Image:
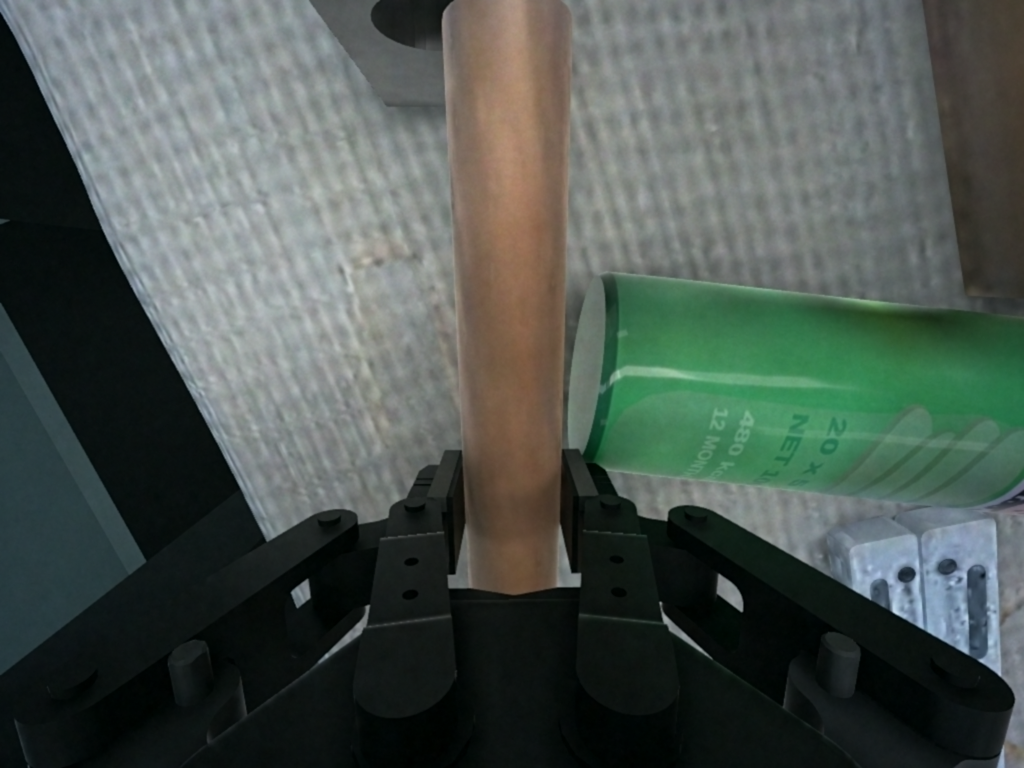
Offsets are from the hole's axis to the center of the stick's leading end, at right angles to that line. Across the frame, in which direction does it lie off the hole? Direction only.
right

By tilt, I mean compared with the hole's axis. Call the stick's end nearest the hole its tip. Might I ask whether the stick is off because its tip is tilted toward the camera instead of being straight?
Yes

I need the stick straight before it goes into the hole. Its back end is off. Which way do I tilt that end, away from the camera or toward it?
Toward the camera.

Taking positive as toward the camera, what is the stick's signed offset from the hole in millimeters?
+13.6 mm

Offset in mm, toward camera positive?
13.6 mm
